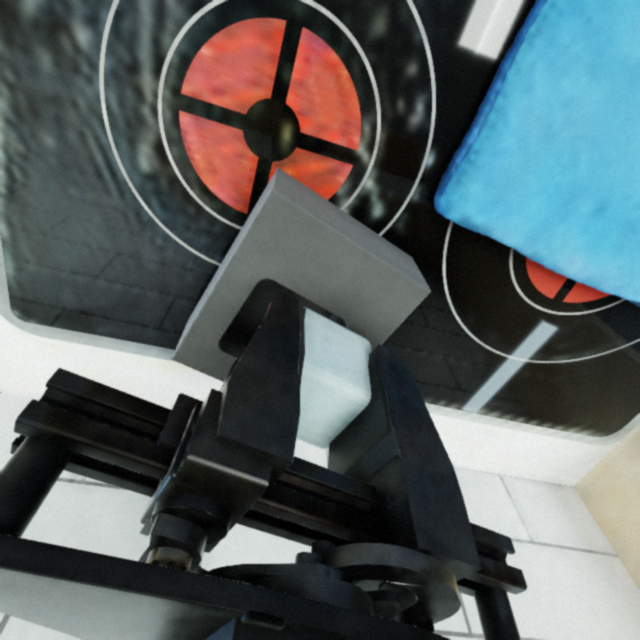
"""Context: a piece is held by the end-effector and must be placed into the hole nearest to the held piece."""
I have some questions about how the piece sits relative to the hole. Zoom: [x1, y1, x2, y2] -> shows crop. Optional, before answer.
[130, 240, 450, 560]
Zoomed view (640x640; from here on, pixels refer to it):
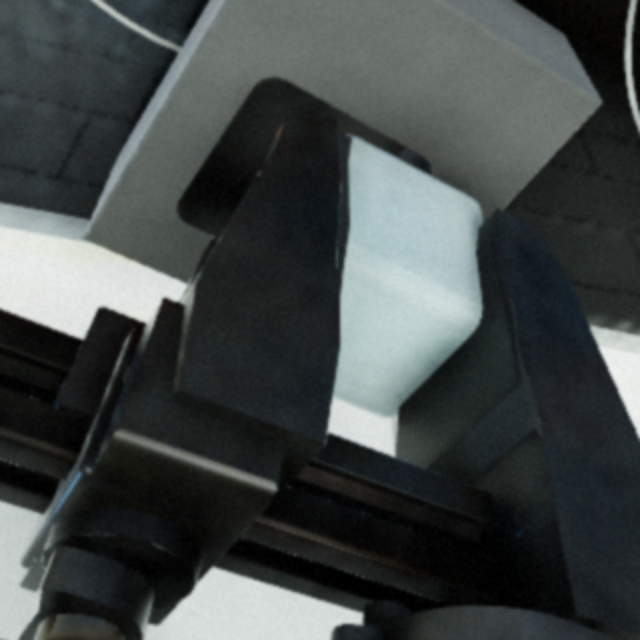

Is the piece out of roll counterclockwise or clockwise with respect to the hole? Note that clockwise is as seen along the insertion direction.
Counterclockwise

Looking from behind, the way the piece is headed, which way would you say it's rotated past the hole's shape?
Counterclockwise.

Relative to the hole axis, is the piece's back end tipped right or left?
Left

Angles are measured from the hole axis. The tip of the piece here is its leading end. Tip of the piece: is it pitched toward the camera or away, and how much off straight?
Toward, 3.1°

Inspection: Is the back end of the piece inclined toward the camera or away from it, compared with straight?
The back end is inclined 3.1° away from the camera.

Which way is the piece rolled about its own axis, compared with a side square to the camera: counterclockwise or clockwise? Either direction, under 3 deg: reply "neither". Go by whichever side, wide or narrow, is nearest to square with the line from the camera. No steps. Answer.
Clockwise

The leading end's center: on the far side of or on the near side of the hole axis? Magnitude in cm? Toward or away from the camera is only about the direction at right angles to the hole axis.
0.14 cm to the far side

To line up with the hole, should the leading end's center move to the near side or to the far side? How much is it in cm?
0.14 cm to the near side

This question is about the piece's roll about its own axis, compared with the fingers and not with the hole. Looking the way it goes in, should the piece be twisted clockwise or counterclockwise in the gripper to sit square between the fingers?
It should be twisted counterclockwise in the gripper.

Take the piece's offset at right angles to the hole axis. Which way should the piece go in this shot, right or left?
It should go left.

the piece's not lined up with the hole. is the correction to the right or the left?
to the left
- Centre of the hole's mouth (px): (303, 191)
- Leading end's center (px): (371, 216)
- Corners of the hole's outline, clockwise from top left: (265, 68), (440, 166), (333, 291), (169, 215)
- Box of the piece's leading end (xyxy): [263, 123, 486, 295]
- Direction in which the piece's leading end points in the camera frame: [0.04, -0.59, 0.80]
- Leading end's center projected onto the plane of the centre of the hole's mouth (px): (370, 198)
